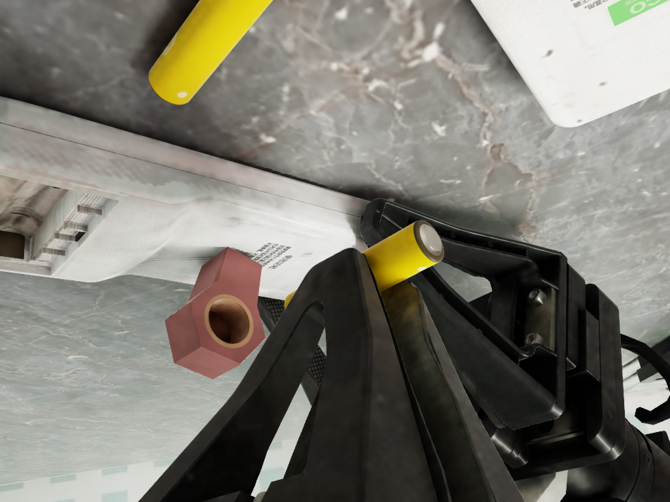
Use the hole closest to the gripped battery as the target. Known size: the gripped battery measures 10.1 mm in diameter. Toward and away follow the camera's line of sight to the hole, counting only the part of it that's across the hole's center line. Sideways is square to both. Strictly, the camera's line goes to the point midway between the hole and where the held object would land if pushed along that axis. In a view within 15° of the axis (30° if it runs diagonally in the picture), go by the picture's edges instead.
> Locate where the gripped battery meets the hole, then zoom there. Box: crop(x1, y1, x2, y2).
crop(160, 210, 410, 460)
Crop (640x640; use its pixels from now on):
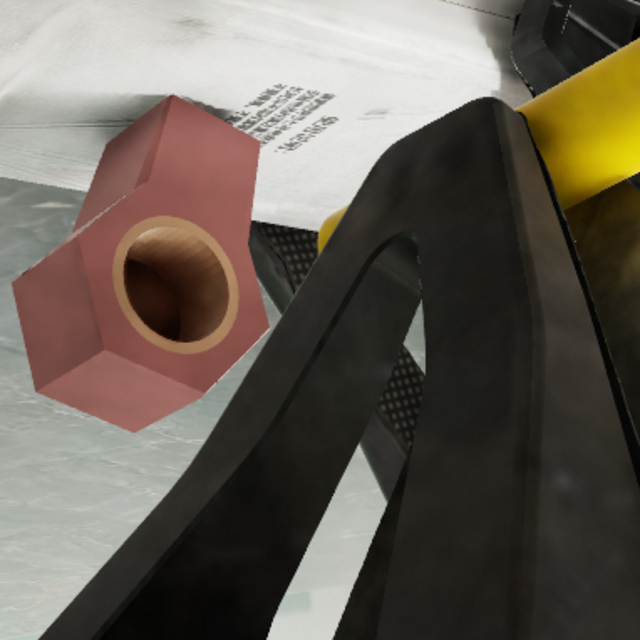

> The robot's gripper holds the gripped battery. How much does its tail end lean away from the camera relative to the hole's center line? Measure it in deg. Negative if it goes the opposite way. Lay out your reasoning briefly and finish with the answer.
Leading end at x=346, y=264
30 mm back along its center line: x=576, y=139
If it were straight, that would be at x=551, y=148
The difference has a component of 28.1 px further from the camera
At about 7.19 px/mm, that's 28.1 / 7.19 = 3.9 mm
Its tail end leans asin(3.9 / 30) = 7° that way, so its leading end points nearer to the camera
Answer: 7

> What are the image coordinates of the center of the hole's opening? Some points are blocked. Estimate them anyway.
x=177, y=283

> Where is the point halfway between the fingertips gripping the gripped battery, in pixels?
x=511, y=183

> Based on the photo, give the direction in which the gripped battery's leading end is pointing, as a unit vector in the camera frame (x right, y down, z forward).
[-0.71, 0.42, 0.56]

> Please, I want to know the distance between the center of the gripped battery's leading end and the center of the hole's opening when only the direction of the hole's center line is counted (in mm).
25.4 mm

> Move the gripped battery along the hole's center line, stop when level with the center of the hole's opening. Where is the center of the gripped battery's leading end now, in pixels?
x=208, y=342
